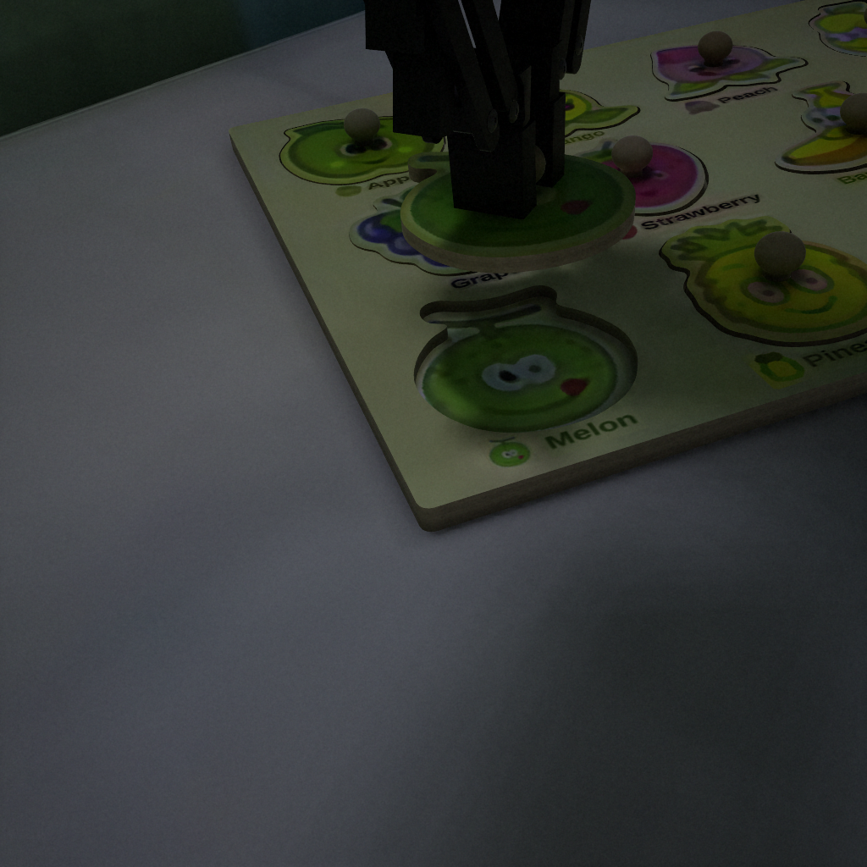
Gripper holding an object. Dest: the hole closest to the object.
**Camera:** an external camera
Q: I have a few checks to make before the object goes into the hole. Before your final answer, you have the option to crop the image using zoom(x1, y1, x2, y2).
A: zoom(290, 120, 690, 520)
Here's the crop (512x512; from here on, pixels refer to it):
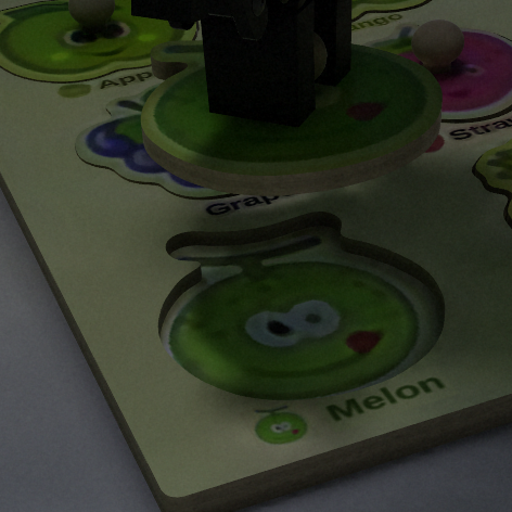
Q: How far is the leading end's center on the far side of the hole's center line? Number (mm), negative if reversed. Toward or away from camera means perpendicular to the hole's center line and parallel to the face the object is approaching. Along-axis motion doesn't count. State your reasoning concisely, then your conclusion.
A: Leading end at x=274, y=108, hole at x=286, y=294
Gap along the axis ≈ 35.1 mm
Pushed straight in, it lands at x=280, y=264
Its miss has a component of 29.6 px further from the camera
Scale that way ≈ 2.89 px/mm
Offset = 29.6 / 2.89 = 10.2 mm
Answer: 10.2
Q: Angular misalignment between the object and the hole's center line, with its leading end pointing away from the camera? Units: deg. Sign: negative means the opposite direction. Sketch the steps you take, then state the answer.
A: If it were straight, the object would be seen about 62° from end-on
It's seen about 63° from end-on
Its upper end leans 63 - 62 = 1° further from the camera, so its leading end points nearer to the camera
Answer: -1
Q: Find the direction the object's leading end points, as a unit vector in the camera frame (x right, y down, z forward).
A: [0.08, 0.76, 0.64]
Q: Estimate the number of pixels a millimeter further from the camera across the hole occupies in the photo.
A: 3.0
